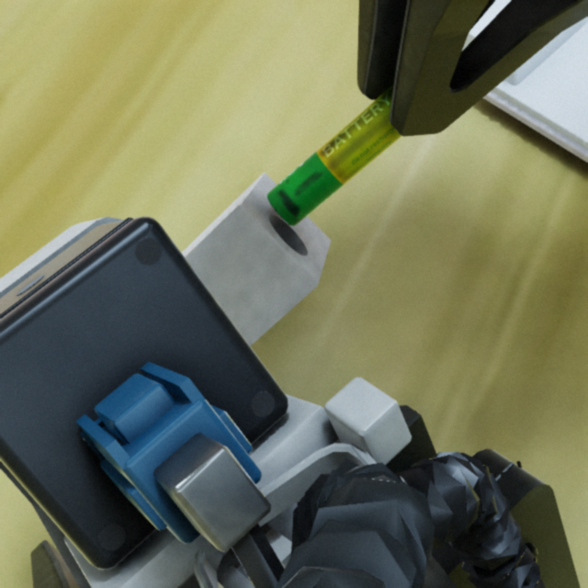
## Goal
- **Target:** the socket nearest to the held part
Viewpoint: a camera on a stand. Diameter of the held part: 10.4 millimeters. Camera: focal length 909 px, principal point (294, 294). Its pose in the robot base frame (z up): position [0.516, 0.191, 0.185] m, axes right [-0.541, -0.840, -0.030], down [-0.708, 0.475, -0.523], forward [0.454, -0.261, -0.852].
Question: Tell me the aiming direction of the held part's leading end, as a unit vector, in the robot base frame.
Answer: [0.08, 0.86, -0.50]
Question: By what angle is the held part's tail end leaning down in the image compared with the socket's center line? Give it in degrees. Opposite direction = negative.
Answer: 2.8
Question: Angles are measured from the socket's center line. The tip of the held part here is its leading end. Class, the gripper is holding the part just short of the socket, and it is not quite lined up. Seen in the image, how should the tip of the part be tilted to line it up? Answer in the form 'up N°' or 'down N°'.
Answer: down 2.8°
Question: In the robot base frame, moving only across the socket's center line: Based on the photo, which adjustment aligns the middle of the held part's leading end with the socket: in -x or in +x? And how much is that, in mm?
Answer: -x, 6 mm
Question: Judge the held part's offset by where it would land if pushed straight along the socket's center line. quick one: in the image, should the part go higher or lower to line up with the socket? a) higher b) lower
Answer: b
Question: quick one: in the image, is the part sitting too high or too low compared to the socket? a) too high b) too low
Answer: a
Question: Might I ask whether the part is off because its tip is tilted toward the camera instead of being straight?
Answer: Yes
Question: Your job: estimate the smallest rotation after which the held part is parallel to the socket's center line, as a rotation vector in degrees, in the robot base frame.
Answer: [-4, 1, 0]
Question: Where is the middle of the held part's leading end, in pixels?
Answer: (279, 210)
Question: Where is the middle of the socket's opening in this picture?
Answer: (288, 235)
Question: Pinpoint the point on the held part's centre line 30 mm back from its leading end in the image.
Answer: (375, 128)
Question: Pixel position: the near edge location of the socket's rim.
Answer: (283, 240)
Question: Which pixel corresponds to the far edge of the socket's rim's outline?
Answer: (293, 230)
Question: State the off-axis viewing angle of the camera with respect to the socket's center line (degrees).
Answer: 74.9 degrees
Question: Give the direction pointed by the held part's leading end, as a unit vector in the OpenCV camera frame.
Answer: [-0.75, 0.62, 0.24]
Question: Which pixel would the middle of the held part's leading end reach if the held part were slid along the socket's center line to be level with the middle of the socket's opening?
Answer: (273, 216)
